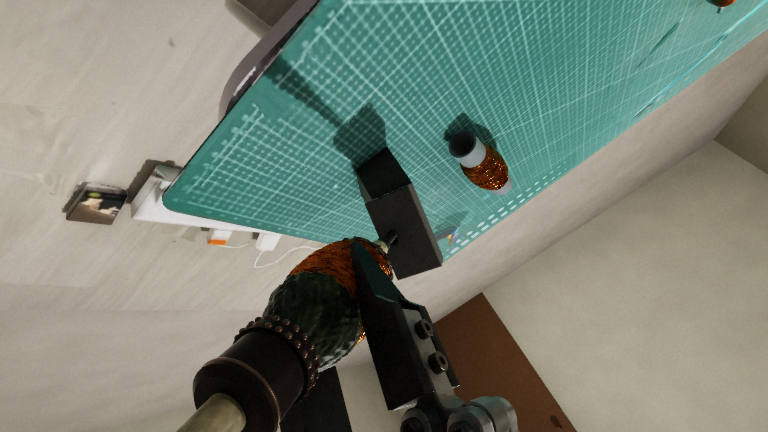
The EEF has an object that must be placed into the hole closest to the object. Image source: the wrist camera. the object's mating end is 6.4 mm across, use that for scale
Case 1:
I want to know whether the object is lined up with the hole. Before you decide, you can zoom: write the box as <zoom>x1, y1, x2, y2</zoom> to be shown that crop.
<zoom>330, 190, 430, 290</zoom>
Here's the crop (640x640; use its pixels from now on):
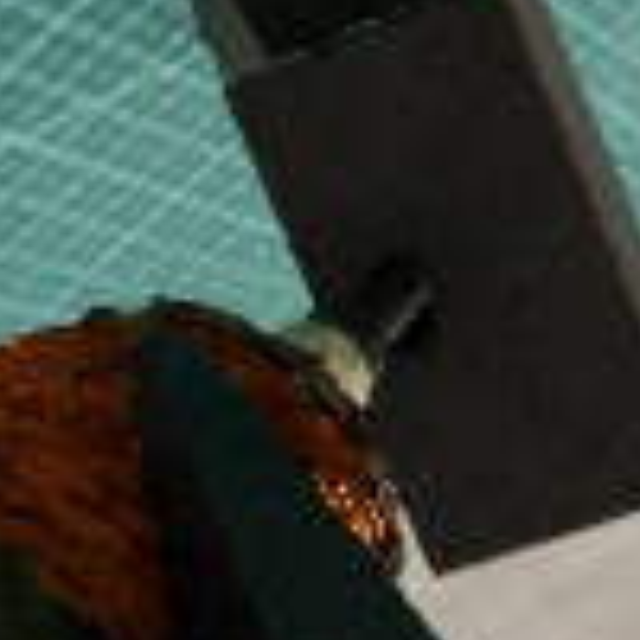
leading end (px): (403, 278)
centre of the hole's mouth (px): (400, 320)
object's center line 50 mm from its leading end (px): (244, 449)
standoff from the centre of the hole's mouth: 1.7 mm
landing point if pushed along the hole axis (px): (406, 274)
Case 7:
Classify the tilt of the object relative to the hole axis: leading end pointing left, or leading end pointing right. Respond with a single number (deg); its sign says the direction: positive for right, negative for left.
2.8
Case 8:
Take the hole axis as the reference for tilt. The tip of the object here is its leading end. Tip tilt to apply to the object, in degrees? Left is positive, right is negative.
+2.8°
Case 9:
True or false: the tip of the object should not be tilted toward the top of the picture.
True
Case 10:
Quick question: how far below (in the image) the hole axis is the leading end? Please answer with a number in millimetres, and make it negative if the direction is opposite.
-5.1
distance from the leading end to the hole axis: 5.1 mm
